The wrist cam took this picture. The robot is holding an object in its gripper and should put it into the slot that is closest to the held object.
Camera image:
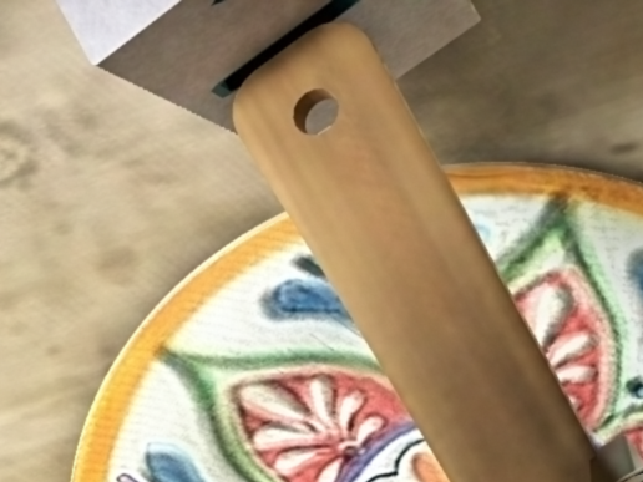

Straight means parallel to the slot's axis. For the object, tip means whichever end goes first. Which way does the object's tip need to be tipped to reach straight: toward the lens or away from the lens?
Toward the lens, by 7°.

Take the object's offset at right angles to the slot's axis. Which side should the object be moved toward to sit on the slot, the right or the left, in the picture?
right

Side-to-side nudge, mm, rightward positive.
1.9 mm
